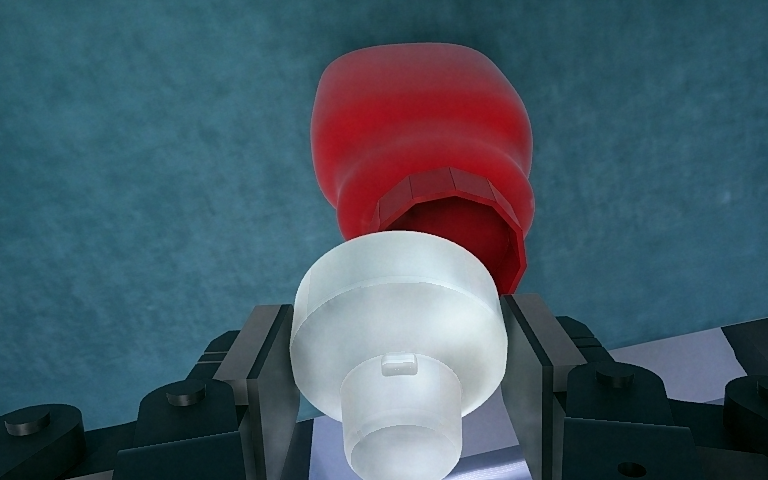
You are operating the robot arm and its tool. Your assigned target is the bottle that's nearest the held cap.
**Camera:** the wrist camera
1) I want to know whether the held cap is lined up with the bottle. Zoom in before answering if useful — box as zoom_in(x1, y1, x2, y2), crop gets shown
zoom_in(200, 30, 650, 480)
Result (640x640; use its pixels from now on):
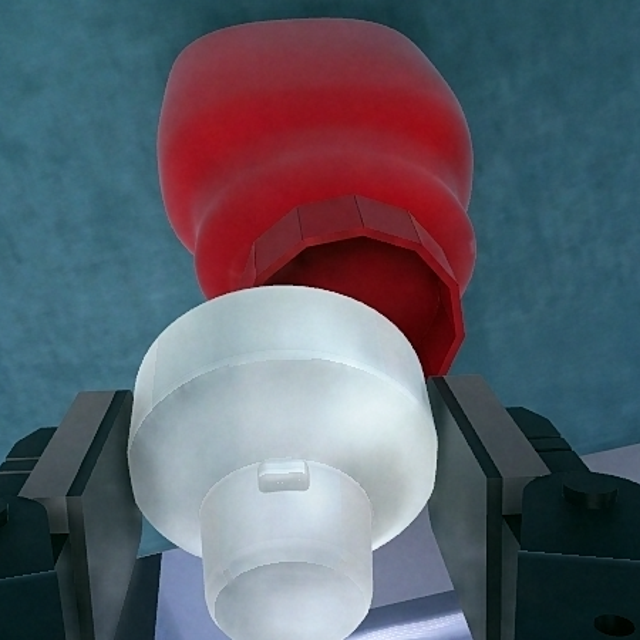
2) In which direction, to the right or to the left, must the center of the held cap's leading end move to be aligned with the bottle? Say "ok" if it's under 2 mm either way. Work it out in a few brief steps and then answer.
Leading end at (279, 399), bottle at (352, 332)
Gap along the axis ≈ 15.1 mm
Pushed straight on, it lands at (275, 346)
Its miss has a component of 78.5 px to the left
Scale that way ≈ 6.38 px/mm
Offset = 78.5 / 6.38 = 12.3 mm
=> Right
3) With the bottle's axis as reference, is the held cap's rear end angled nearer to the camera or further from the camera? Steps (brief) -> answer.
Leading end at (279, 399)
30 mm back along its center line: (287, 570)
If it were straight, that would be at (291, 540)
The difference has a component of 32.1 px further from the camera
At about 6.51 px/mm, that's 32.1 / 6.51 = 4.9 mm
Its rear end leans asin(4.9 / 30) = 9° that way, so its leading end points nearer to the camera
=> Further
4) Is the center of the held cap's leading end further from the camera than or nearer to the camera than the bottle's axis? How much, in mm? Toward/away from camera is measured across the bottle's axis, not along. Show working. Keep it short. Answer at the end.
Leading end at (279, 399), bottle at (352, 332)
Gap along the axis ≈ 15.1 mm
Pushed straight on, it lands at (275, 346)
Its miss has a component of 2.7 px further from the camera
Scale that way ≈ 5.52 px/mm
Offset = 2.7 / 5.52 = 0.5 mm
=> Further, 0.5 mm
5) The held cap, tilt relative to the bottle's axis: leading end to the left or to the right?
Right
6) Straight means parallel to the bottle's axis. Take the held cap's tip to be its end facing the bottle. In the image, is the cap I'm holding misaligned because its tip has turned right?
Yes
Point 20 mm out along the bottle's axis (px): (368, 402)
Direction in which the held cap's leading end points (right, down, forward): [-0.02, -0.60, 0.80]
